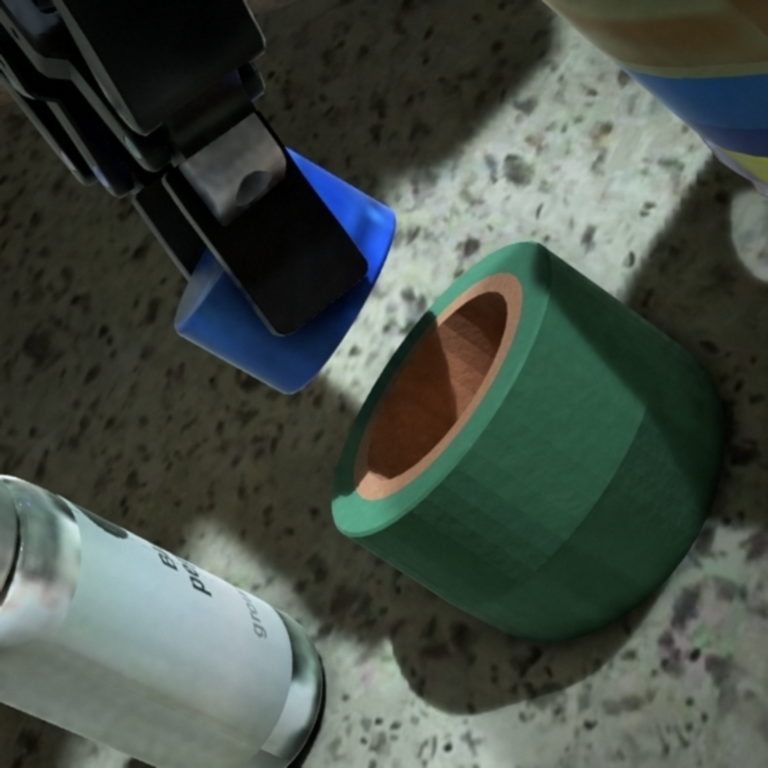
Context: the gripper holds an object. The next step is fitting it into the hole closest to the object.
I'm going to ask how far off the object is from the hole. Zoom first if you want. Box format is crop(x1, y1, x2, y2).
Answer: crop(190, 40, 640, 490)
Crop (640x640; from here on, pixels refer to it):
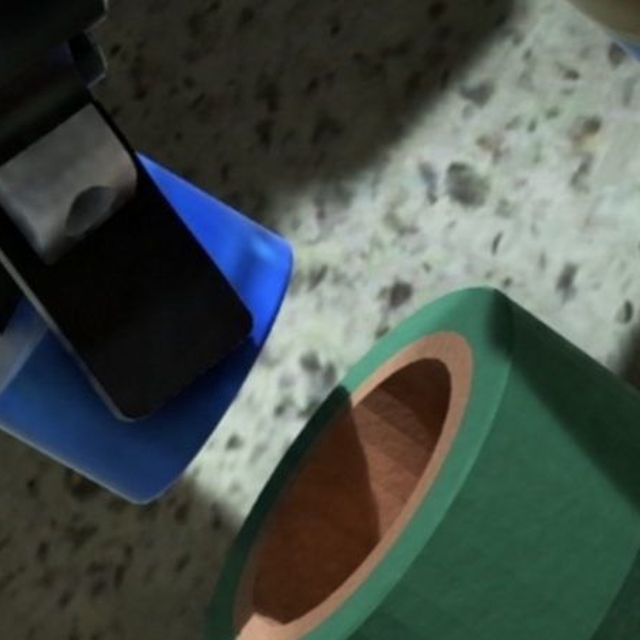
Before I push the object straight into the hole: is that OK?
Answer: Not yet. Swing the object's tail end 5 degrees up in the image and 5 degrees toward the camera, pivoting on its leading end. Move the object 3 mm down in the image and 16 mm toward the camera. Then push it straight in.
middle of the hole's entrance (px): (349, 490)
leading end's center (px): (217, 375)
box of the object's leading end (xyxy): [139, 245, 298, 508]
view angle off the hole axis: 71 degrees
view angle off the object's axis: 78 degrees
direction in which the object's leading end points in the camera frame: [0.85, 0.48, 0.23]
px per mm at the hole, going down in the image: 7.4
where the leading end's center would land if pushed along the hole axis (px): (330, 453)
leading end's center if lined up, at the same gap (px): (233, 411)
